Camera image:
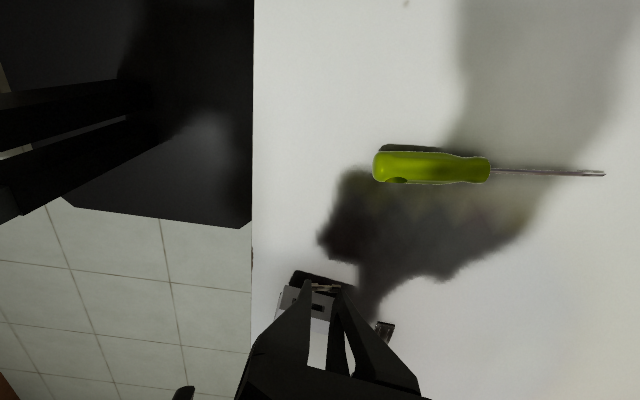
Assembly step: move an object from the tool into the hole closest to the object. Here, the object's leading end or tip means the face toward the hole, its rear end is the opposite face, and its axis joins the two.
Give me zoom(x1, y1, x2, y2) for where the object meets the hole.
zoom(260, 240, 360, 340)
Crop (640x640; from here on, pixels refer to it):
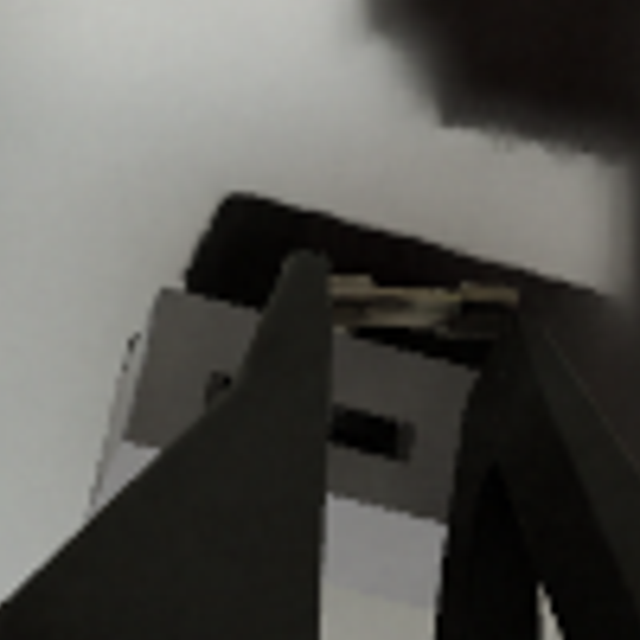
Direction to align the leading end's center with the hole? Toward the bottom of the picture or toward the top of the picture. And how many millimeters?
Up, 2.6 mm
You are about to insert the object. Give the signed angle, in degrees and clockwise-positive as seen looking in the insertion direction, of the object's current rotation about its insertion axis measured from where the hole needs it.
-12°
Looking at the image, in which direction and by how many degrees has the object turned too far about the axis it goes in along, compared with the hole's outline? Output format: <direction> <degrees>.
counterclockwise 12
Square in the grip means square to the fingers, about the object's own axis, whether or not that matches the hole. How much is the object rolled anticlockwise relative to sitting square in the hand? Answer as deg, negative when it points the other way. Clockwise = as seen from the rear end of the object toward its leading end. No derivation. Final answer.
13
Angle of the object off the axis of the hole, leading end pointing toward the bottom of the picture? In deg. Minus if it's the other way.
-6
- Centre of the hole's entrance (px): [310, 417]
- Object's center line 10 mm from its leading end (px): [417, 293]
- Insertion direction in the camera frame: [-0.27, 0.64, 0.72]
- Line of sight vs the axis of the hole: 25°
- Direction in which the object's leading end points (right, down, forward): [-0.27, 0.56, 0.78]
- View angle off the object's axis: 24°
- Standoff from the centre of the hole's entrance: 32.6 mm
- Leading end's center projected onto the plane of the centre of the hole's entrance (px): [313, 439]
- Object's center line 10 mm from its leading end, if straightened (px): [417, 283]
